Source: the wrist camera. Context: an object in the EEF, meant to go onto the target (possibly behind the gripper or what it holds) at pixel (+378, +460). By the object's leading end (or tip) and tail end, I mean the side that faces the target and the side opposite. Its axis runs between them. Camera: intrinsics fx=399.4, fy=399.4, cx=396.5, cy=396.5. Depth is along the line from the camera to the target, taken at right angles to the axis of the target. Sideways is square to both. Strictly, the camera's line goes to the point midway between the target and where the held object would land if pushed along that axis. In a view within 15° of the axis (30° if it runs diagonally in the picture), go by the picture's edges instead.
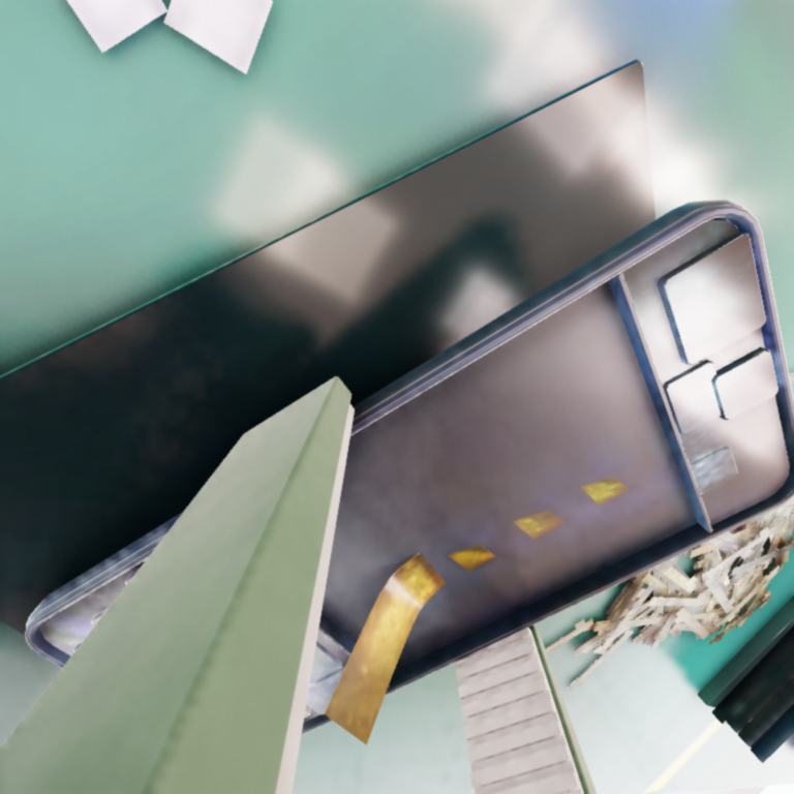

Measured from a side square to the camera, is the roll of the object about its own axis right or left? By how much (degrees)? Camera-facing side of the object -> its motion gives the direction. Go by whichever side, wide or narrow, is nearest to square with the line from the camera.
left, 24°

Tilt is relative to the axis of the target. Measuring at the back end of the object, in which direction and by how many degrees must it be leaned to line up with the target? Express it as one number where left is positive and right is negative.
-12°

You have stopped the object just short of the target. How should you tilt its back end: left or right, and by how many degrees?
Right, 12°

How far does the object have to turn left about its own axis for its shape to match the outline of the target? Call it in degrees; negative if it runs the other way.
-8

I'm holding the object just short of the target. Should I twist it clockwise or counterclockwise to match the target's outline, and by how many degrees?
Clockwise, 8 degrees.

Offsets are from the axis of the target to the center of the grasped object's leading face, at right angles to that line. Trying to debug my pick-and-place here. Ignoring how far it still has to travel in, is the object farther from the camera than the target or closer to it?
Farther

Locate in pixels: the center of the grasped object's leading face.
[412, 539]

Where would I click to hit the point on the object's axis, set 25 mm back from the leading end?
[429, 639]

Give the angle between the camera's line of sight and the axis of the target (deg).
35°

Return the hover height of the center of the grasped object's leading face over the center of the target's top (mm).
21.7 mm

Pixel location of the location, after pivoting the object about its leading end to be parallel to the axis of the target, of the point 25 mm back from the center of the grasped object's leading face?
[457, 632]

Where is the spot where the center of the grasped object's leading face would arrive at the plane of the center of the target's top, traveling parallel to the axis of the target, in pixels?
[387, 487]

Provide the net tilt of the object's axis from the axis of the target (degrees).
12°
